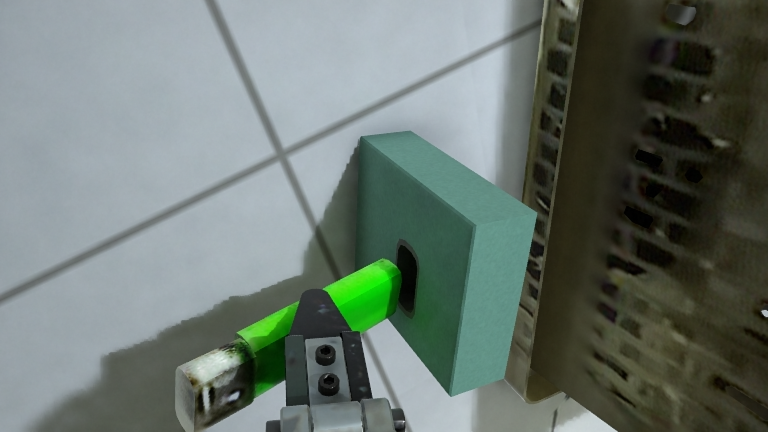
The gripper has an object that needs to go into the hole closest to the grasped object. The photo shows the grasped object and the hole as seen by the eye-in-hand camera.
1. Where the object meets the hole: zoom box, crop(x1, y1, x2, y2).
crop(110, 52, 490, 432)
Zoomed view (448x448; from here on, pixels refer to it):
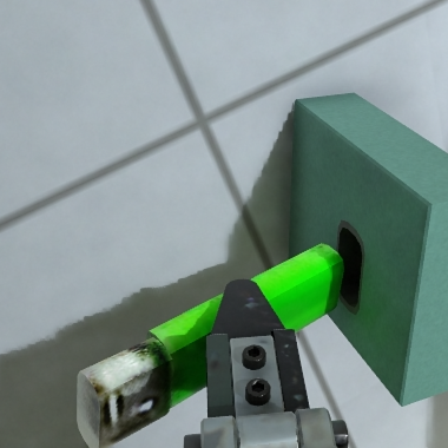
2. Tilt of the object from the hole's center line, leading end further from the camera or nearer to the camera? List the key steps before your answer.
If it were straight, the object would be seen about 66° from end-on
It's seen about 54° from end-on
Its tail end leans 66 - 54 = 12° nearer to the camera, so its leading end points further from the camera
So: further
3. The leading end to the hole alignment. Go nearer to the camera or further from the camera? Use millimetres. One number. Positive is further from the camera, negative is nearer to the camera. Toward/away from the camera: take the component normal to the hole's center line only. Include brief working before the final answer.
Leading end at [327, 277], hole at [348, 267]
Gap along the axis ≈ 5.6 mm
Pushed straight in, it lands at [342, 273]
Its miss has a component of 7.0 px further from the camera
Scale that way ≈ 1.38 px/mm
Offset = 7.0 / 1.38 = 5.1 mm
So: -5.1
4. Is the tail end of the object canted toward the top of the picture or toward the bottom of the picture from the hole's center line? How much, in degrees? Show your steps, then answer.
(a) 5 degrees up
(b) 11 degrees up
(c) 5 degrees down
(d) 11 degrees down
Leading end at [327, 277]
50 mm back along its center line: [192, 347]
If it were straight, that would be at [169, 315]
The difference has a component of 35.5 px toward the bottom of the picture
At about 3.68 px/mm, that's 35.5 / 3.68 = 9.6 mm
Its tail end leans asin(9.6 / 50) = 11° that way, so its leading end points toward the top of the picture
So: d
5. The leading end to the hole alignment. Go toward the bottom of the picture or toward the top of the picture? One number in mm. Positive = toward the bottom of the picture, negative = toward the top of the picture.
-1.3
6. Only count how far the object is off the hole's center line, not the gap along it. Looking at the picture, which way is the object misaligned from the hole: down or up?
Down
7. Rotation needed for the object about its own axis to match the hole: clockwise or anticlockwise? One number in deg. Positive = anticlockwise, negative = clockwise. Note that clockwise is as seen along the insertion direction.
+8
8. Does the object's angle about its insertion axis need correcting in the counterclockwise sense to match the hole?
Yes.
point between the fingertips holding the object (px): [241, 314]
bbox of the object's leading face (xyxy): [311, 243, 344, 309]
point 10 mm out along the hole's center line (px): [319, 274]
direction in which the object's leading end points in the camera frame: [0.72, -0.30, 0.62]
